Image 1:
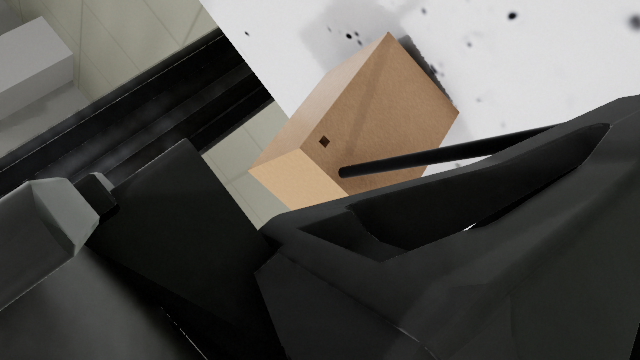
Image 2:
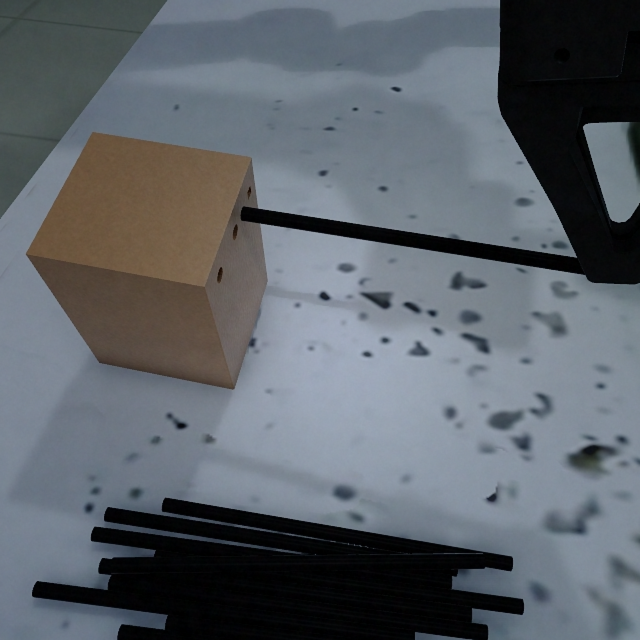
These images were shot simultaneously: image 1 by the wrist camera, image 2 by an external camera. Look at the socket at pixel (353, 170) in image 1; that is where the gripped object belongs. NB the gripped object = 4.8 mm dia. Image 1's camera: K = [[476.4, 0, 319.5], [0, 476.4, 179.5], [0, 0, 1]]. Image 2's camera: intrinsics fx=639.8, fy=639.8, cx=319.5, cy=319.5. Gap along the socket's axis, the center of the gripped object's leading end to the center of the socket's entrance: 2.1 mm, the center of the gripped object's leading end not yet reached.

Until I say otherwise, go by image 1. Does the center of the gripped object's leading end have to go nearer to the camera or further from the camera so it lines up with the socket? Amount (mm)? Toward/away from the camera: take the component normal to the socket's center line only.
6.8 mm further

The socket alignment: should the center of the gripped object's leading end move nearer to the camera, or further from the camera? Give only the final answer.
Further

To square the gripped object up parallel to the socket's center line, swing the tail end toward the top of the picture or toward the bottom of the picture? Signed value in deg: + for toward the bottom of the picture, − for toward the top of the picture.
-3.0

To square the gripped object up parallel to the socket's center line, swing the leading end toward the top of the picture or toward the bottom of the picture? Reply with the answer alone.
Down

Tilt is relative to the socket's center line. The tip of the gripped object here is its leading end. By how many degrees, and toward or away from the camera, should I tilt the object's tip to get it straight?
1.7 degrees, toward the camera.

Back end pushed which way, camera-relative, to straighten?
Away from the camera.
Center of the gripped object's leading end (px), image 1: [343, 172]
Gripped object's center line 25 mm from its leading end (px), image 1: [379, 166]
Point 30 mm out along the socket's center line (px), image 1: [398, 157]
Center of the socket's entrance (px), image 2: [235, 232]
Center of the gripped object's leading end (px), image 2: [242, 213]
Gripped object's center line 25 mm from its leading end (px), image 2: [316, 225]
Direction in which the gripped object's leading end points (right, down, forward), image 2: [-0.97, -0.18, 0.17]
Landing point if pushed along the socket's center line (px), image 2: [236, 212]
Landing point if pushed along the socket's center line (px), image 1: [340, 173]
